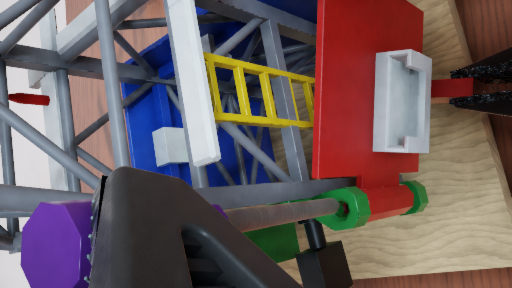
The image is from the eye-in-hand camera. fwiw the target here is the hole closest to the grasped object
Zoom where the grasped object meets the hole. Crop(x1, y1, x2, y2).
crop(270, 150, 370, 250)
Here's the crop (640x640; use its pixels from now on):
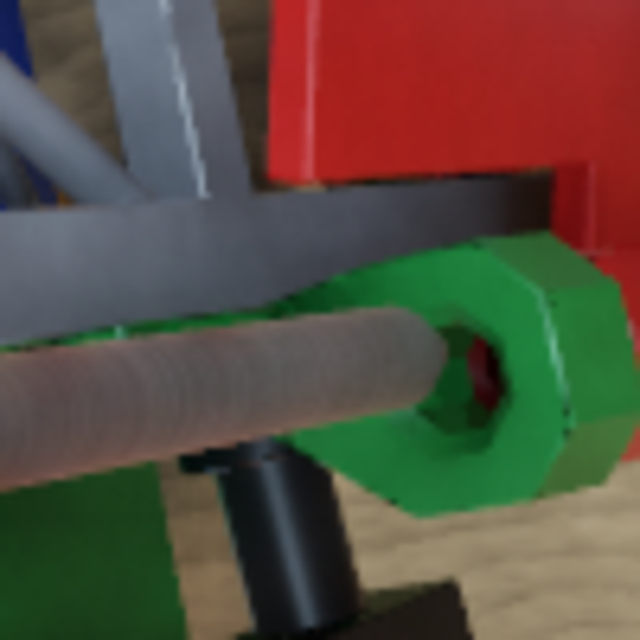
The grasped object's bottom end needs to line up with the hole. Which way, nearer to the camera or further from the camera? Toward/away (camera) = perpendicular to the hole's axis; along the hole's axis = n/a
Further
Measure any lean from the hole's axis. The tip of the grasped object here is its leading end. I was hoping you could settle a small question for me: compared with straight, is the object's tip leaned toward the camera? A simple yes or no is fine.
No
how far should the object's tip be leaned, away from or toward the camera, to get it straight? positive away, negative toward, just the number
-10°
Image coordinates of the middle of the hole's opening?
(443, 381)
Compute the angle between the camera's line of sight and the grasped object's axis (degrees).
22 deg
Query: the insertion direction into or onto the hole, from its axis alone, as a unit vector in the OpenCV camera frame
[0.65, 0.02, 0.76]
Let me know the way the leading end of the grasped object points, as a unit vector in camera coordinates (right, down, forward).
[0.52, 0.05, 0.85]
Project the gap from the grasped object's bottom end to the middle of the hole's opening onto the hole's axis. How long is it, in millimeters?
3.6 mm
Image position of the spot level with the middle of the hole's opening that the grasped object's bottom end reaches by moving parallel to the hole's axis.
(460, 346)
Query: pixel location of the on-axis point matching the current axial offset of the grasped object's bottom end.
(413, 386)
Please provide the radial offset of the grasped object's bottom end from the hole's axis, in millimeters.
2.5 mm
